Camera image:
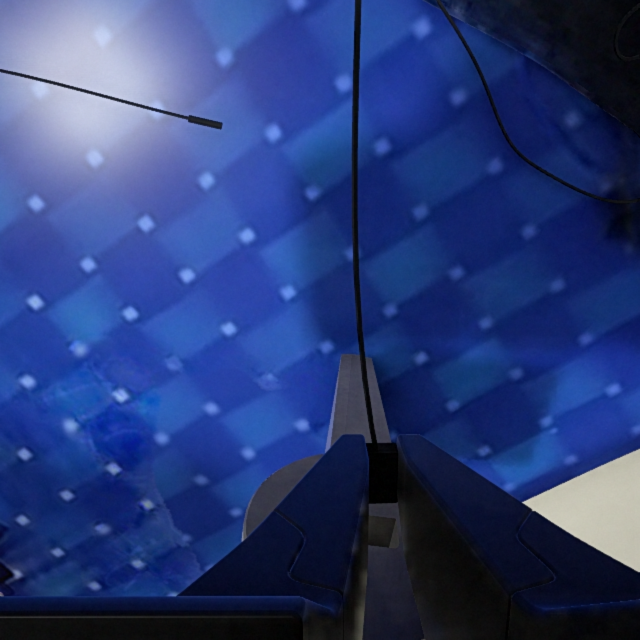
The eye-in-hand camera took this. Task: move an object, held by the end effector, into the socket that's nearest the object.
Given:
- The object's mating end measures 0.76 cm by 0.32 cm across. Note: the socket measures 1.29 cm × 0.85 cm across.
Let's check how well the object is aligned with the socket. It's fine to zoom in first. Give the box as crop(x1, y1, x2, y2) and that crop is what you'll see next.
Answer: crop(180, 310, 510, 640)
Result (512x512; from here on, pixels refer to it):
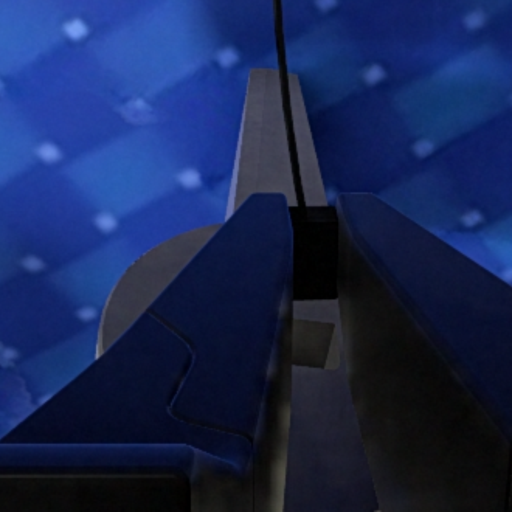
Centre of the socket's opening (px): (291, 340)
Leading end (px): (310, 293)
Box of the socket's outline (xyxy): [243, 314, 339, 369]
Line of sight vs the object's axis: 53.4°
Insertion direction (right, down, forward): [-0.13, 0.90, 0.42]
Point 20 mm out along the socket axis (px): (317, 222)
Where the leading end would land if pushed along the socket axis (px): (288, 391)

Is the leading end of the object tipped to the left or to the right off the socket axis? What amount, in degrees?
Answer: 9.6° right

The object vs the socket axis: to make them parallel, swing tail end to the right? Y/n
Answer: Yes

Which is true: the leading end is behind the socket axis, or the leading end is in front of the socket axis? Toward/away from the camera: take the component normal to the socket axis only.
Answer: In front

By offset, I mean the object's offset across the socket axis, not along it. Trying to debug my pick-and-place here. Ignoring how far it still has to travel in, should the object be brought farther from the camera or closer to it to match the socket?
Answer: Farther

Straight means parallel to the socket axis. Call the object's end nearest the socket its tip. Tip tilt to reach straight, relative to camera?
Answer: 3.4° away from the camera.

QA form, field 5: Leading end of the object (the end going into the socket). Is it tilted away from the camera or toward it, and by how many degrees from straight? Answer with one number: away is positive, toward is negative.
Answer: -3.4°

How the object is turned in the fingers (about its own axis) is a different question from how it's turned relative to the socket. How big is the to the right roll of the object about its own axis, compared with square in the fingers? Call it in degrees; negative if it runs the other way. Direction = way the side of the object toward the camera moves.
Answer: 1.6
